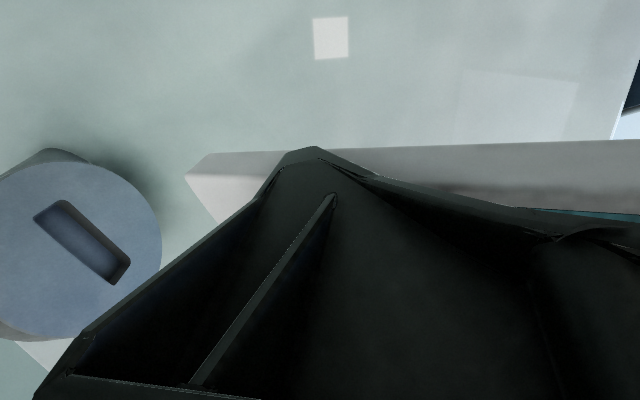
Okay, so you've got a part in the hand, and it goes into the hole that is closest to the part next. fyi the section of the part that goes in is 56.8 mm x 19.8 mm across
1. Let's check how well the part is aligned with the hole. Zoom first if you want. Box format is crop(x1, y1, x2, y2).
crop(0, 10, 390, 400)
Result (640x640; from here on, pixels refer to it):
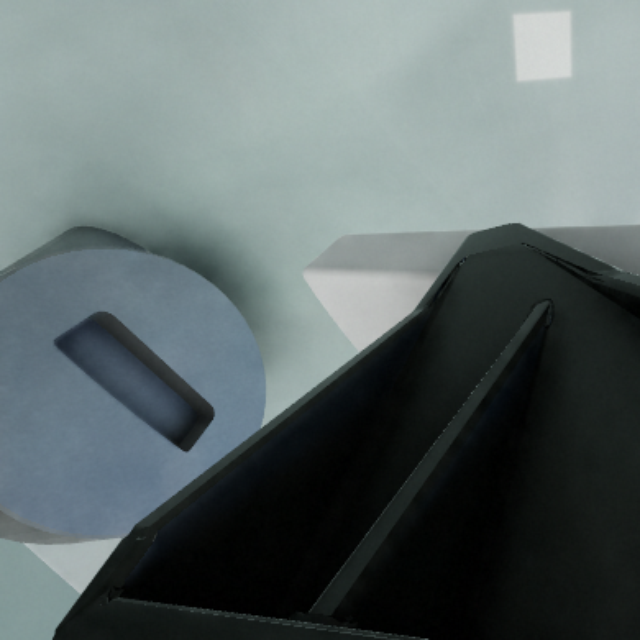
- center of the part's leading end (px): (368,322)
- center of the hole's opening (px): (145,383)
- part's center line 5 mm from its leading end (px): (380,323)
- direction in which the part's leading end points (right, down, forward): [-0.85, -0.06, 0.53]
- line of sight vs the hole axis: 32°
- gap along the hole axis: 97 mm
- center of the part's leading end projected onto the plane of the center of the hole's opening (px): (157,381)
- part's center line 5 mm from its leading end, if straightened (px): (382,318)

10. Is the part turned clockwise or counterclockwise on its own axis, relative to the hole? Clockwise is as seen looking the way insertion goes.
counterclockwise

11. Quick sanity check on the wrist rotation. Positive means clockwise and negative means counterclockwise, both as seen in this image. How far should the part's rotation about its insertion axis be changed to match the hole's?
5°

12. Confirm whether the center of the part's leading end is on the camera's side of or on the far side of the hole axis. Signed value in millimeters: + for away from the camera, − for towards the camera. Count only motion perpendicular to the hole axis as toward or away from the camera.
4

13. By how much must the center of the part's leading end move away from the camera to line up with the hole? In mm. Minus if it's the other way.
-4

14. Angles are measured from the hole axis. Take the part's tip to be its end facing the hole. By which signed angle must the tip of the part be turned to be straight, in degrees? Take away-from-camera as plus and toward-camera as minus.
-15°

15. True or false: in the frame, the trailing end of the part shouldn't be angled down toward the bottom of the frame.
True

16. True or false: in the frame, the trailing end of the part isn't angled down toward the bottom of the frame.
False
